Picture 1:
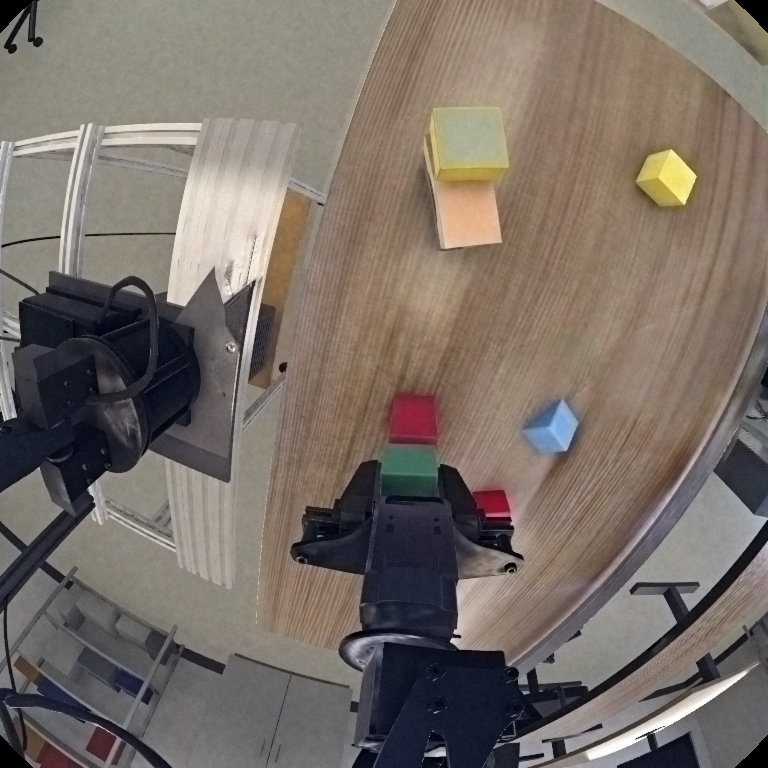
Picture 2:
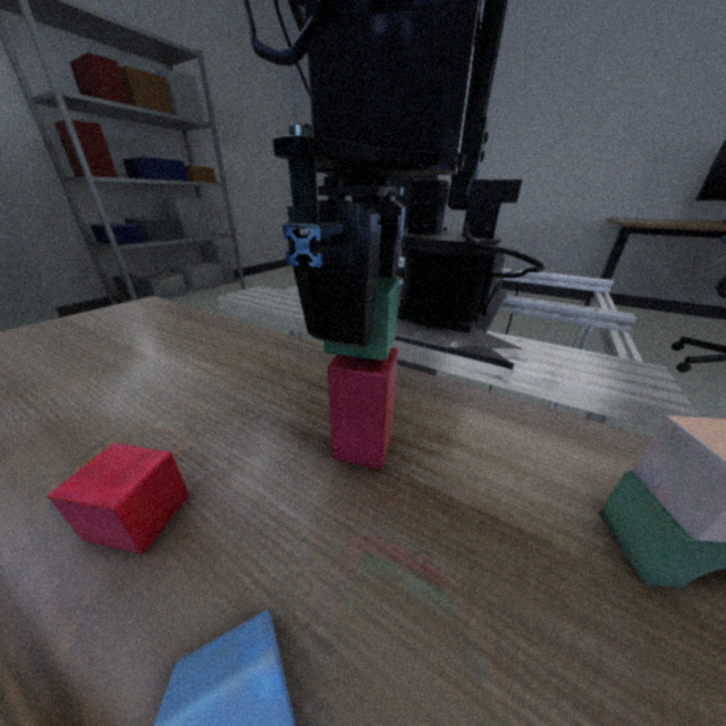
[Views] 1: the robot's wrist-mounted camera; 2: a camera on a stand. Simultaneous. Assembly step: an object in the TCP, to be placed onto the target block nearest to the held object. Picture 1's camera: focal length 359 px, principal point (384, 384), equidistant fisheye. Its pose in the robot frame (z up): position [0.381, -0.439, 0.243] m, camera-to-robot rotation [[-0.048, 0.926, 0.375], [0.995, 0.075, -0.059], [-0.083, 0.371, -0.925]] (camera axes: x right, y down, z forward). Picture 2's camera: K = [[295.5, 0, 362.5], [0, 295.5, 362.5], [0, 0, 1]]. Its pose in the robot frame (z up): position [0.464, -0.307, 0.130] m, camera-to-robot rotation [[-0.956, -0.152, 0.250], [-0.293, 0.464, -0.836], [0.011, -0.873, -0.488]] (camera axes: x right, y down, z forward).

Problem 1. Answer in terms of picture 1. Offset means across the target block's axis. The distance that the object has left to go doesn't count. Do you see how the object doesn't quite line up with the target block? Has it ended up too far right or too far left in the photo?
It's ended up too far left.
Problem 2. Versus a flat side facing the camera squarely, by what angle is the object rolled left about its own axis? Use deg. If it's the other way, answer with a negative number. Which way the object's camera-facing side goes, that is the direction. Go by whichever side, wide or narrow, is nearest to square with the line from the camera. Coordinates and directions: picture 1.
-1
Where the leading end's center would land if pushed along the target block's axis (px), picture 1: (409, 459)
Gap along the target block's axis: 6 mm
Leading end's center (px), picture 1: (408, 464)
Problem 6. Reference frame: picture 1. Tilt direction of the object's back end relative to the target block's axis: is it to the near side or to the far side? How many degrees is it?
0°
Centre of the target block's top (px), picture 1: (412, 456)
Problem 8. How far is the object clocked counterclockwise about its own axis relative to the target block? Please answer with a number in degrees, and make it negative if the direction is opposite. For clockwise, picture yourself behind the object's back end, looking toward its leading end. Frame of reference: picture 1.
1
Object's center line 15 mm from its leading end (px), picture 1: (408, 479)
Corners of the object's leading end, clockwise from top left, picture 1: (384, 442), (435, 443), (431, 484), (384, 482)
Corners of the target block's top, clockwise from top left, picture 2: (345, 340), (398, 347), (388, 375), (326, 366)
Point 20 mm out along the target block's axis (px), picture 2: (365, 318)
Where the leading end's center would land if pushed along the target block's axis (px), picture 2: (362, 354)
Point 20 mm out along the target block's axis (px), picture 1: (411, 476)
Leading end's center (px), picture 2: (362, 343)
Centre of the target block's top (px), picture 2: (364, 356)
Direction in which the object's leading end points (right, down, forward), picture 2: [-0.01, 0.87, 0.50]
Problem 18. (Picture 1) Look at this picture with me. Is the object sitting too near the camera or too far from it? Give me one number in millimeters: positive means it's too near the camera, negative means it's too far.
-2 mm
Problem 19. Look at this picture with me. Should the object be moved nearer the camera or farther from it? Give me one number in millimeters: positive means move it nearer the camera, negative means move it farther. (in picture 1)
+2 mm
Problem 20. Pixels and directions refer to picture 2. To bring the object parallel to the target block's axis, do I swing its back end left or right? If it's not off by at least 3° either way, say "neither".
neither
